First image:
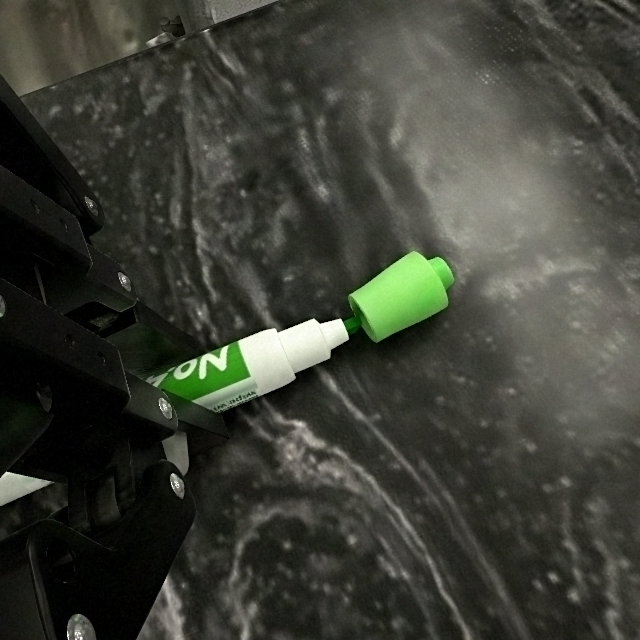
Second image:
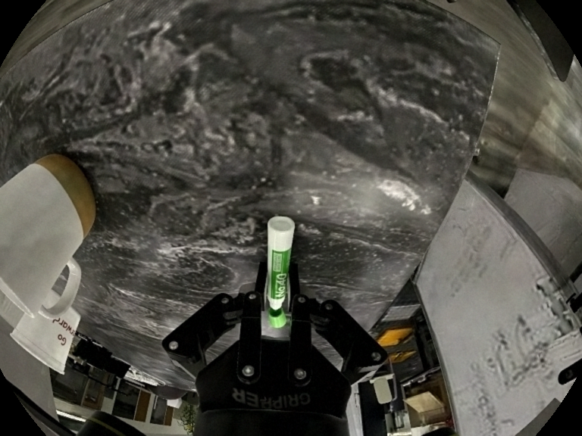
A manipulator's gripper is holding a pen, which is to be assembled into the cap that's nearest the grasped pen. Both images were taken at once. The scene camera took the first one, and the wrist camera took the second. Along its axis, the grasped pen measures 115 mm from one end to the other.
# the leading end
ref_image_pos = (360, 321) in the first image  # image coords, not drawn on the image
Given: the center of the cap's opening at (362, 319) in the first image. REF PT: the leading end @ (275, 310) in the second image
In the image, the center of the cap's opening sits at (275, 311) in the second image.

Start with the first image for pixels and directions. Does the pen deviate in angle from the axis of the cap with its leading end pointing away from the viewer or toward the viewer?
Toward

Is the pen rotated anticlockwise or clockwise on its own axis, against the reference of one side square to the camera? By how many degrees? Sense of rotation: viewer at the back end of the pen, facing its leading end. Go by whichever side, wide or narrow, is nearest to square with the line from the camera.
Anticlockwise, 19°

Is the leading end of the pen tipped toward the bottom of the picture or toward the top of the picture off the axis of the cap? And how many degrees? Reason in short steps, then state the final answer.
Leading end at (360, 321)
50 mm back along its center line: (195, 389)
If it were straight, that would be at (205, 412)
The difference has a component of 25.9 px toward the top of the picture
At about 3.63 px/mm, that's 25.9 / 3.63 = 7.1 mm
Its back end leans asin(7.1 / 50) = 8° that way, so its leading end points toward the bottom of the picture
Answer: Down, 8°
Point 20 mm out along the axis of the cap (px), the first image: (301, 355)
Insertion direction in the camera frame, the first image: [0.86, -0.50, 0.12]
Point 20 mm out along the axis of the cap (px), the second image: (272, 301)
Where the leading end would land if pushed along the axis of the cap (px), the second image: (275, 310)
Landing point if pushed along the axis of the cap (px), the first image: (362, 320)
